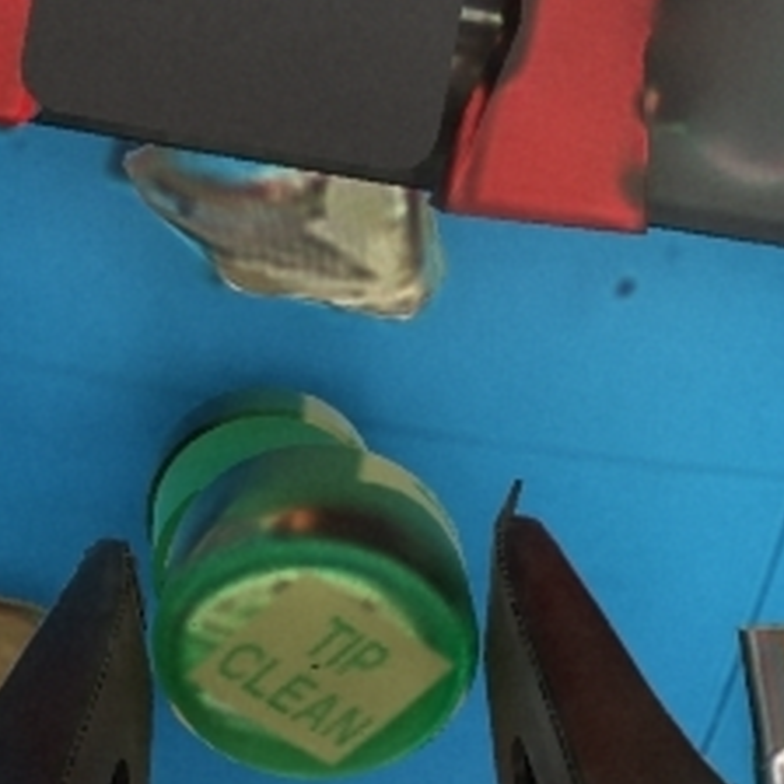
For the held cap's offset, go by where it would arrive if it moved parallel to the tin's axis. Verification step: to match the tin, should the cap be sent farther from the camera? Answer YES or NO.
YES
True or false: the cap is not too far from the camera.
True
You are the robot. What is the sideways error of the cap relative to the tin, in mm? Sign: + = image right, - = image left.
+4 mm
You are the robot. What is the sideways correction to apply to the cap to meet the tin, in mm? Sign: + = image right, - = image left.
-4 mm
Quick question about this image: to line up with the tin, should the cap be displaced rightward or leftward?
It should be displaced leftward.
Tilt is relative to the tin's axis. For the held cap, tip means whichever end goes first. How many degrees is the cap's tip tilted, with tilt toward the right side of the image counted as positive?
7°
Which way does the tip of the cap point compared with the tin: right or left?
Right
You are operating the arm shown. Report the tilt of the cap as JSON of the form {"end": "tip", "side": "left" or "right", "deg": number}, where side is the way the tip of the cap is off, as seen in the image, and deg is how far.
{"end": "tip", "side": "right", "deg": 7}
